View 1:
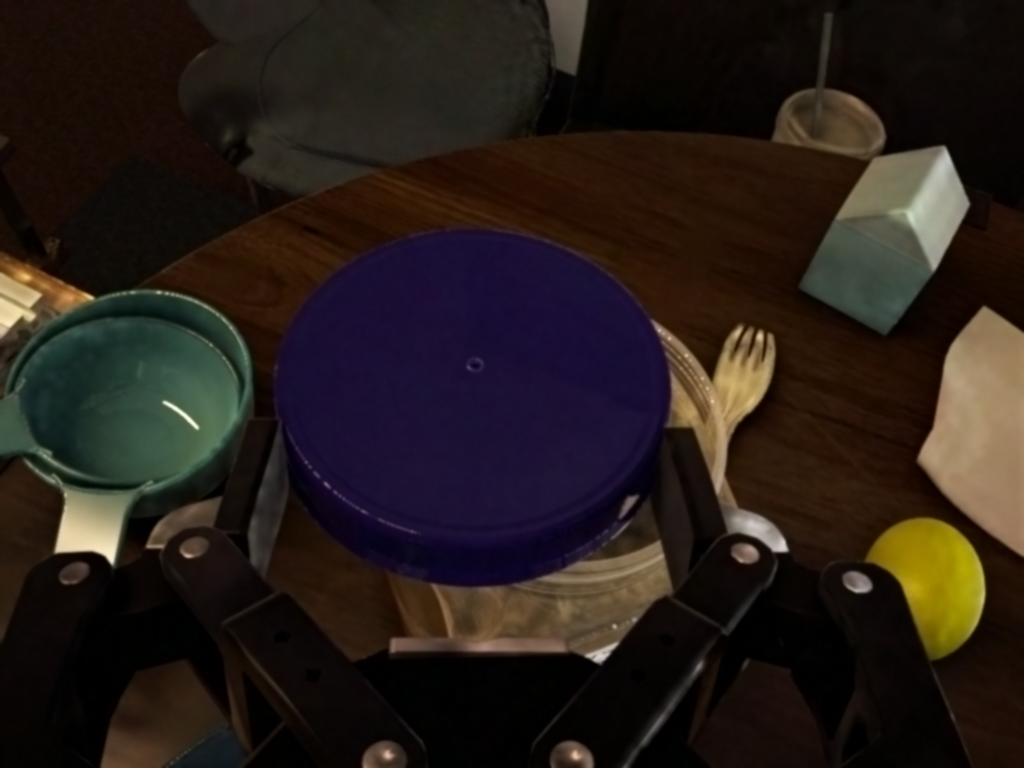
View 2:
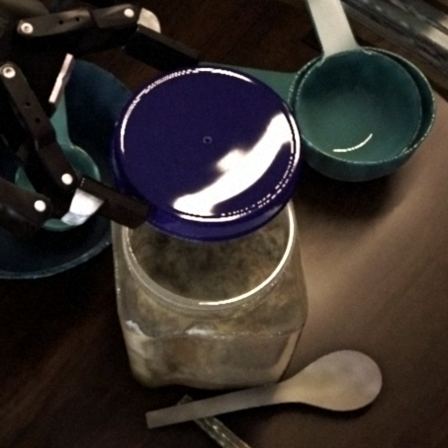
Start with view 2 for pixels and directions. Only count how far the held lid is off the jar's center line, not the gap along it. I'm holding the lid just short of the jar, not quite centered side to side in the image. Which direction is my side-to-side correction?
Rightward.
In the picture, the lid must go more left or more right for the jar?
More right
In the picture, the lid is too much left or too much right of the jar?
Too much left
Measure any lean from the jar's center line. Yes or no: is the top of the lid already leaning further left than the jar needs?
no
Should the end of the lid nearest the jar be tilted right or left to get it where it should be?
right
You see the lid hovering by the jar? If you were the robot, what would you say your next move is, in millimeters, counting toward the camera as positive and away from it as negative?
+27.9 mm
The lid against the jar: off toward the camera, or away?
away
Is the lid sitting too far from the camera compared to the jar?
Yes
